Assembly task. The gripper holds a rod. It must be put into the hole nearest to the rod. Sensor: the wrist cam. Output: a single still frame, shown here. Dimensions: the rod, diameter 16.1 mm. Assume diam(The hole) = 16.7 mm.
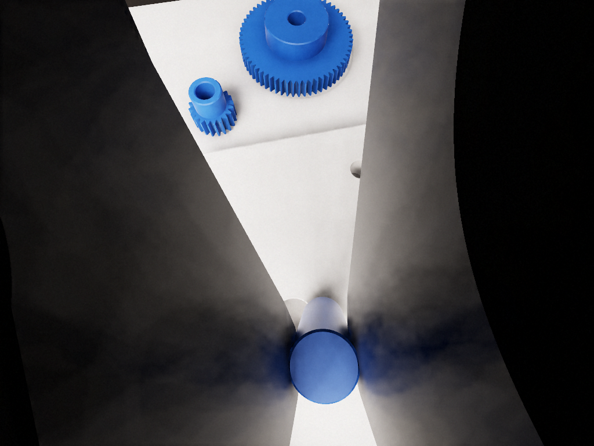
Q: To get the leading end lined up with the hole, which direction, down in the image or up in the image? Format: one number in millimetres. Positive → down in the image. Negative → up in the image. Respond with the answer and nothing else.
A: 1.0

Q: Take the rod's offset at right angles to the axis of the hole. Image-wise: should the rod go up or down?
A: Down

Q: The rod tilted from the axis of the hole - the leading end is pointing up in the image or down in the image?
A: up

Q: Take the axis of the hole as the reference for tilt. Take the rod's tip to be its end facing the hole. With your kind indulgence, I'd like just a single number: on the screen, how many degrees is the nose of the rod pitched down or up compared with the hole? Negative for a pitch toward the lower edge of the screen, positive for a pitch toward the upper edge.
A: +9°
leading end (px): [322, 317]
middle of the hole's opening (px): [294, 319]
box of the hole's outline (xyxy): [273, 298, 315, 342]
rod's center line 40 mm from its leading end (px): [323, 352]
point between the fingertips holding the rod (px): [320, 342]
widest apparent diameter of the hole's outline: 44 px
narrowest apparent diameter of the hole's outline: 41 px
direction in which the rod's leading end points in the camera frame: [0.08, 0.10, 0.99]
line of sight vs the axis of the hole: 4°

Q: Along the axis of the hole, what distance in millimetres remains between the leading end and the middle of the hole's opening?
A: Unclear when looking along the axis: roughly 0 to 11 mm. A side view would help.
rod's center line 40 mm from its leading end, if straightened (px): [339, 327]
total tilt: 11°
